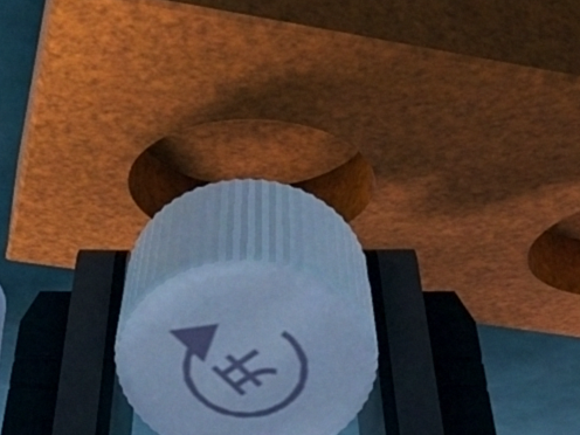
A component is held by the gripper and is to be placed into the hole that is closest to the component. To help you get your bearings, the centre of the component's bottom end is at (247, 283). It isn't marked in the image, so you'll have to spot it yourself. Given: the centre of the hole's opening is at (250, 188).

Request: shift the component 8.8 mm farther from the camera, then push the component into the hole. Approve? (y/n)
No. Swing the component's back end 31° farther from the camera, pivoting on its leading end. Then make that move, and guide it straight in.
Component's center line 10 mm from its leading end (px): (246, 327)
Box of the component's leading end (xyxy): [127, 177, 367, 377]
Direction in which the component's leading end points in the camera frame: [0.06, -0.55, 0.83]
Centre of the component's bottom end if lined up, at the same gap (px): (248, 310)
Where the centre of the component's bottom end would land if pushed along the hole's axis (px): (249, 156)
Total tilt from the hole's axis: 31°
